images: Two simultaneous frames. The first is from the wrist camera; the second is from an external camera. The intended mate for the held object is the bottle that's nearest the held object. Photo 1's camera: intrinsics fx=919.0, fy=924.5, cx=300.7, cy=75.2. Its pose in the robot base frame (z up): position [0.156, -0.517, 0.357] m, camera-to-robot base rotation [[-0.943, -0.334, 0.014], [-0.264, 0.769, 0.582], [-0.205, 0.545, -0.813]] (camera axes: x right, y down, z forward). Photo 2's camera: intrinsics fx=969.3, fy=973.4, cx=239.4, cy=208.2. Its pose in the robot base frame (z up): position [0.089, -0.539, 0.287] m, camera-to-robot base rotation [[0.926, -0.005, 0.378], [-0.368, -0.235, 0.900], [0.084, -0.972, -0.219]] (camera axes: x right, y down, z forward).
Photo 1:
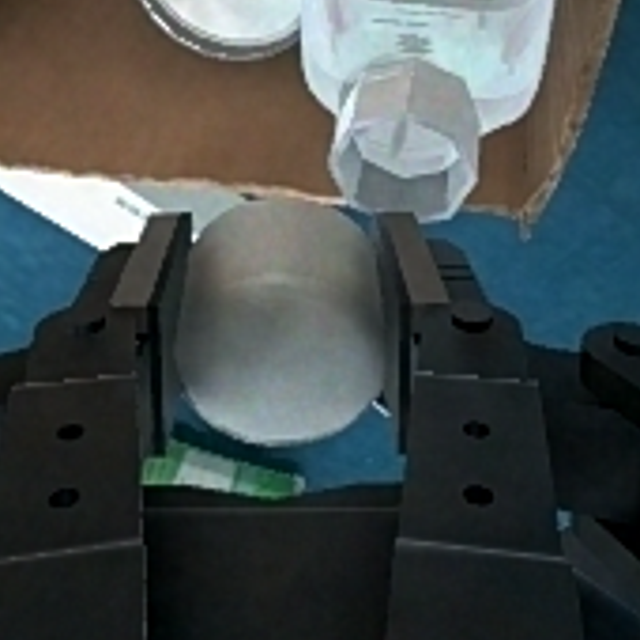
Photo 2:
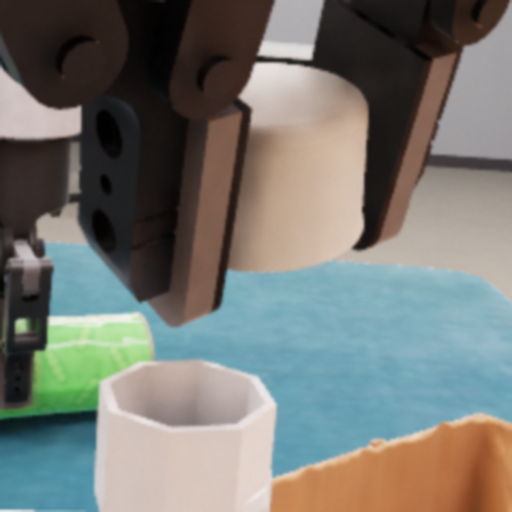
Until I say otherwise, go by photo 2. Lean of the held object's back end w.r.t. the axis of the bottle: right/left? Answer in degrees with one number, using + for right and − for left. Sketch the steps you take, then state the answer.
Leading end at (260, 221)
20 mm back along its center line: (261, 101)
If it were straight, that would be at (271, 94)
The difference has a component of 10.2 px left
At about 6.62 px/mm, that's 10.2 / 6.62 = 1.5 mm
Its back end leans asin(1.5 / 20) = 4° that way, so its leading end points right
Final answer: -4
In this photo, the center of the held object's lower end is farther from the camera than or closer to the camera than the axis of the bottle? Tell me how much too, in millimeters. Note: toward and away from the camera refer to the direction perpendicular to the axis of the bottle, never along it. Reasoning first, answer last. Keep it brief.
Photo 2: leading end at (260, 221), bottle at (187, 392)
Photo 1: leading end at (282, 278), bottle at (400, 172)
Let g be the gap along the axis, d the offset away from photo 2's camera, and s the offset to the right in photo 2
s ≈ 9.0 mm
In photo 2 it looks 27.1 mm out along the axis: 0.92 g + 0.4 d - 0.01 s = 27.1
In photo 1 it looks -15.9 mm across the axis (right is positive): -0.55 d - 0.84 s = -15.9
Solving: g = 23.0 mm, d = 15.2 mm
Final answer: farther, 15.2 mm
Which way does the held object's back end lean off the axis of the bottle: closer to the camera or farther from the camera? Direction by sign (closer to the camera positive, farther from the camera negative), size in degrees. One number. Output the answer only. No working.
+14
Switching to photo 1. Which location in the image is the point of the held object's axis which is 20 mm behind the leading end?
(281, 366)
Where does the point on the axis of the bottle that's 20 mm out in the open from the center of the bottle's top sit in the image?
(386, 251)
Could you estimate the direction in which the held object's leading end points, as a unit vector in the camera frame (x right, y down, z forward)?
[-0.01, -0.43, 0.90]
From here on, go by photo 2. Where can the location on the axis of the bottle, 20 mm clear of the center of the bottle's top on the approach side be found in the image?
(197, 261)
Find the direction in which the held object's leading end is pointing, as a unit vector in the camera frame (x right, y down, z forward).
[0.00, 0.89, 0.45]
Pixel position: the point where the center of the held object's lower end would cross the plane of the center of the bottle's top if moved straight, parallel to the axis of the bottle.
(247, 358)
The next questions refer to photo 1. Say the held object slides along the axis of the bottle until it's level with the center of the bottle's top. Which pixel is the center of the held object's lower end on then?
(310, 188)
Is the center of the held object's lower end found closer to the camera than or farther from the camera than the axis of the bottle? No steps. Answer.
farther
